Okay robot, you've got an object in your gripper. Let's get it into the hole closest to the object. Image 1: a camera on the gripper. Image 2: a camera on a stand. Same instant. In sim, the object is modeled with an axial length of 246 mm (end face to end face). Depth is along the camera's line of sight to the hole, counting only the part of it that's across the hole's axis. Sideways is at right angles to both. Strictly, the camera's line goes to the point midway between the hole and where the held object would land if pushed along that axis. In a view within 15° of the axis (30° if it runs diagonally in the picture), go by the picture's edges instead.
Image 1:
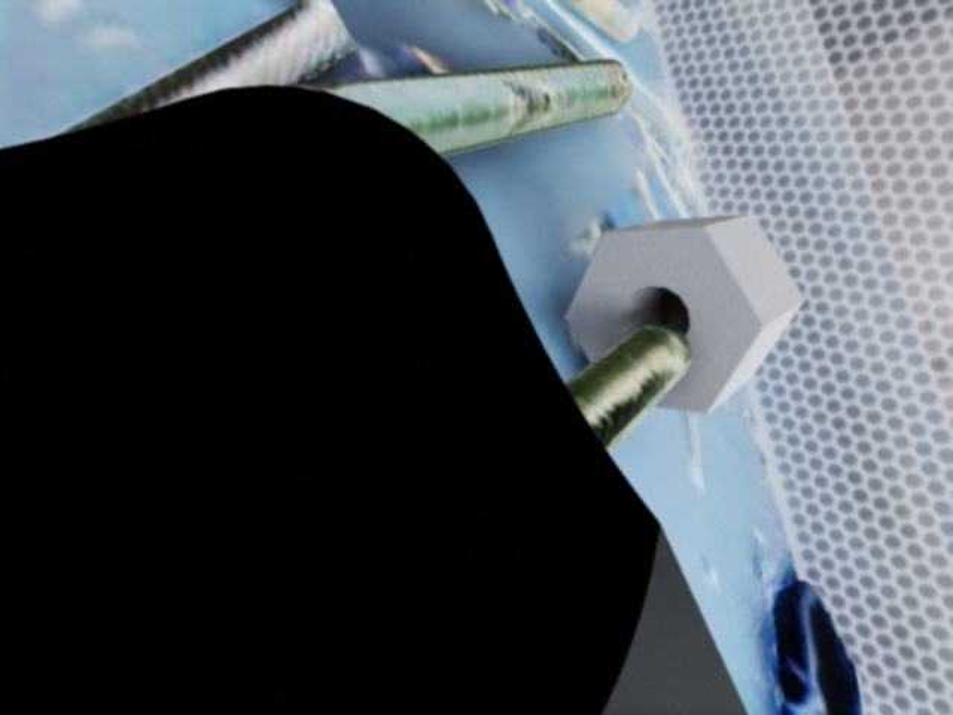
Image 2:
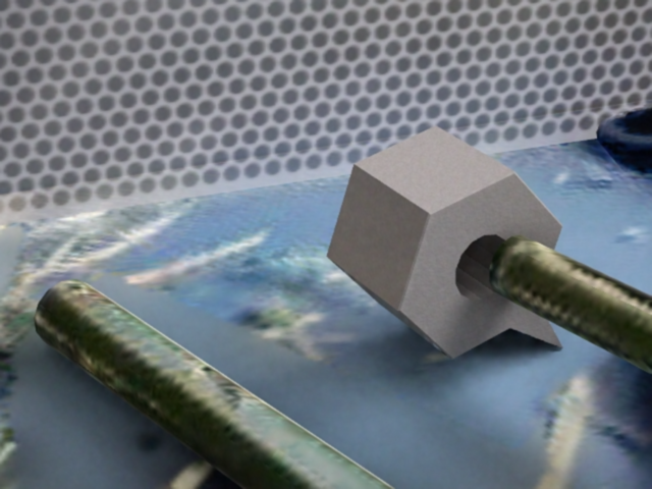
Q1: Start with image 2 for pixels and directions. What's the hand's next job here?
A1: Tilt the object's back end 5° down in the image and 3° toward the camera, pivoting on its leading end. Shift the object 0.7 cm down in the image and 1.0 cm toward the camera. Then guide it straight in.
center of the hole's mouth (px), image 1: (653, 321)
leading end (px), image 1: (658, 352)
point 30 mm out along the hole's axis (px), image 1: (616, 338)
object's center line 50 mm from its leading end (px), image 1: (602, 403)
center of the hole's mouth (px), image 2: (483, 267)
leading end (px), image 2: (511, 265)
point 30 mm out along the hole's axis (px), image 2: (531, 299)
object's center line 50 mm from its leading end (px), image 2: (605, 311)
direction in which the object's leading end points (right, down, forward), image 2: [-0.60, -0.33, 0.72]
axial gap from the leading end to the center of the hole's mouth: 0.3 cm
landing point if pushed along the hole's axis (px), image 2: (507, 262)
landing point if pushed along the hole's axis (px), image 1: (661, 351)
